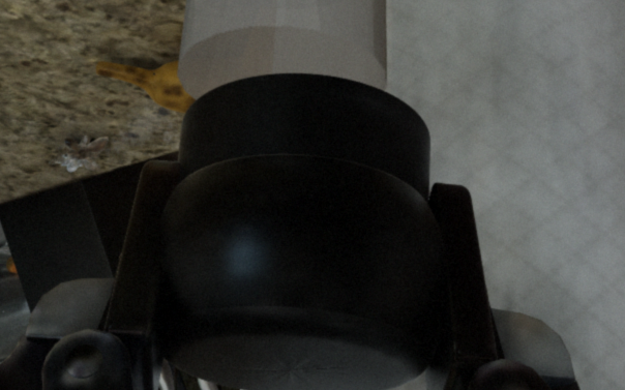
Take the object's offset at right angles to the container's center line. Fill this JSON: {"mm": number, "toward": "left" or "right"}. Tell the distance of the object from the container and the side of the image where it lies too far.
{"mm": 5.1, "toward": "right"}
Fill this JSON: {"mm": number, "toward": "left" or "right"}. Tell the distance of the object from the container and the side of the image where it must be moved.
{"mm": 5.1, "toward": "left"}
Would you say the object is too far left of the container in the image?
No
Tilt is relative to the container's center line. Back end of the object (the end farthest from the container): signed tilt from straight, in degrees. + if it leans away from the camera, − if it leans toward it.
-4°
